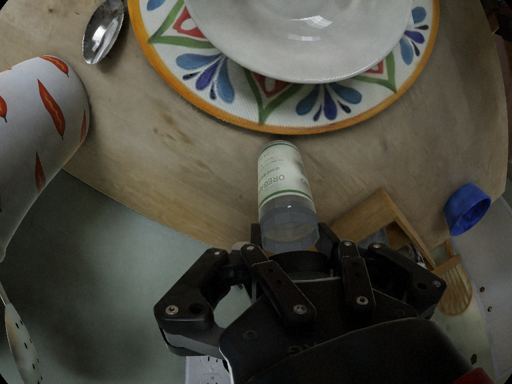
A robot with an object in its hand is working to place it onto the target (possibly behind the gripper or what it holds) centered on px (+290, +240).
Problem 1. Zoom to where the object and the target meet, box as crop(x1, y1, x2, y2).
crop(260, 200, 370, 310)
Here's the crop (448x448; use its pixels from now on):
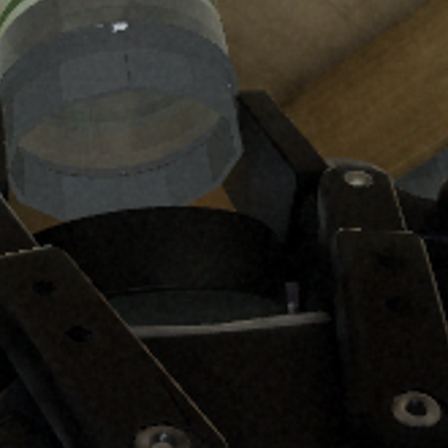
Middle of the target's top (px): [123, 163]
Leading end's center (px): [136, 267]
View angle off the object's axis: 69°
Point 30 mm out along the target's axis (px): [143, 313]
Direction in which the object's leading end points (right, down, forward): [-0.02, -0.75, 0.66]
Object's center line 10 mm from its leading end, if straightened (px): [143, 319]
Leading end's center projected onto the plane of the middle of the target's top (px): [125, 180]
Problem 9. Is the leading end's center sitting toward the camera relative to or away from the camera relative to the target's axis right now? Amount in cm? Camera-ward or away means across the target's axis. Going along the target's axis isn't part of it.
Away, 0.60 cm
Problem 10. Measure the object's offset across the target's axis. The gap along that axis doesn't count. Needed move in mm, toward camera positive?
6.0 mm
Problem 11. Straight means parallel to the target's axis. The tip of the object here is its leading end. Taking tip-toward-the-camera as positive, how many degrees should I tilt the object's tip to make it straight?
-5 degrees
